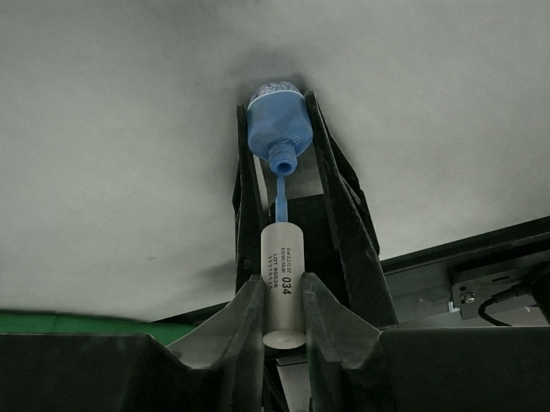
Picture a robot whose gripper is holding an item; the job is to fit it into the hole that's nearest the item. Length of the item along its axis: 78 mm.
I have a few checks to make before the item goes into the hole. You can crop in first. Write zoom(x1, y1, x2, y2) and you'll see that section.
zoom(230, 150, 330, 250)
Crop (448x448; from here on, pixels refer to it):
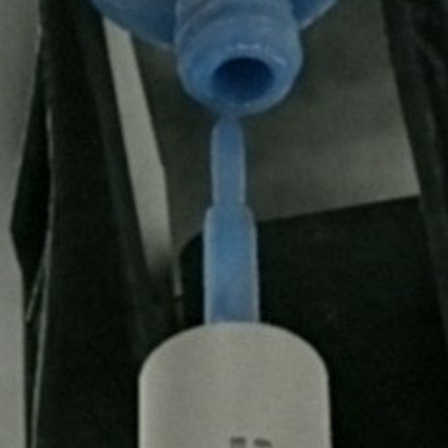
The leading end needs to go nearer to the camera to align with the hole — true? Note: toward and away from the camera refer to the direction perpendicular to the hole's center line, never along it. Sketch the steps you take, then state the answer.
Leading end at (227, 120), hole at (242, 80)
Gap along the axis ≈ 1.5 mm
Pushed straight in, it lands at (225, 110)
Its miss has a component of 27.8 px further from the camera
Scale that way ≈ 6.75 px/mm
Offset = 27.8 / 6.75 = 4.1 mm
So: yes
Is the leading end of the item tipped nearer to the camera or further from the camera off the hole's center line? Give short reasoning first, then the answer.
Leading end at (227, 120)
30 mm back along its center line: (232, 345)
If it were straight, that would be at (258, 359)
The difference has a component of 15.4 px nearer to the camera
At about 6.3 px/mm, that's 15.4 / 6.3 = 2.4 mm
Its tail end leans asin(2.4 / 30) = 5° that way, so its leading end points further from the camera
So: further
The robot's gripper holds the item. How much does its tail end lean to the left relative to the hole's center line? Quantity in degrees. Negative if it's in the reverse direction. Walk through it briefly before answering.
Leading end at (227, 120)
30 mm back along its center line: (232, 345)
If it were straight, that would be at (258, 359)
The difference has a component of 23.4 px to the left
At about 10.92 px/mm, that's 23.4 / 10.92 = 2.1 mm
Its tail end leans asin(2.1 / 30) = 4° that way, so its leading end points to the right
So: 4
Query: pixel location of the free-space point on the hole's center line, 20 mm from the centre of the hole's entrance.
(263, 231)
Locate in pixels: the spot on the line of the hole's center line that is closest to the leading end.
(243, 90)
